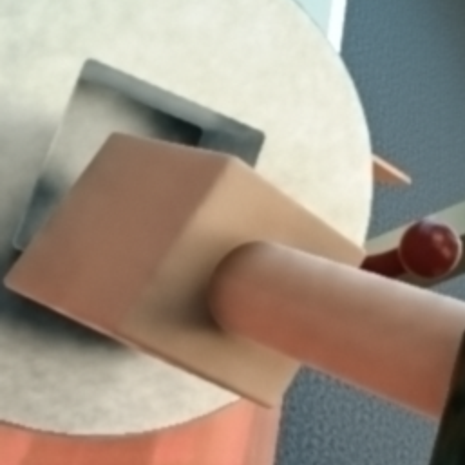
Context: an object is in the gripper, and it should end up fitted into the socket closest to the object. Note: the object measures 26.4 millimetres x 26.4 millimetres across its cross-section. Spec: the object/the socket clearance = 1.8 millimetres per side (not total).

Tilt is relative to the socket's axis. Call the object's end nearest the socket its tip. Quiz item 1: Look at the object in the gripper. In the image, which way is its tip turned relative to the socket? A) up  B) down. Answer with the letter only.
A
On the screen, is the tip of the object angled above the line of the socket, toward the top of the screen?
Yes
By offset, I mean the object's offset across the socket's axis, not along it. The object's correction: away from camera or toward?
Away from the camera.
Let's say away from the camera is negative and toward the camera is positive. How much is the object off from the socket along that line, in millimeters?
+1.4 mm
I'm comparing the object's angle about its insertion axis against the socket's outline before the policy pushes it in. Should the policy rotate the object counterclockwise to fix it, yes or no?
Yes.
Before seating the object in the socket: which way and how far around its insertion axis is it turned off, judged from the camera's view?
clockwise 13°
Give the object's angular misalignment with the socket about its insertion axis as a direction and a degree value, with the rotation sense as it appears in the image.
clockwise 13 deg
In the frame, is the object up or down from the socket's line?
It's down from the line in the frame.
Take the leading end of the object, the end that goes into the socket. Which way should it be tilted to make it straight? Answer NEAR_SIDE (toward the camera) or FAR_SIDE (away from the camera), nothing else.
FAR_SIDE
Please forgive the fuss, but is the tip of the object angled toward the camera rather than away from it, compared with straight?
Yes
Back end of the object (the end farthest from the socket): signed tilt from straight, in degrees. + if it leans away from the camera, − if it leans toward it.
4°
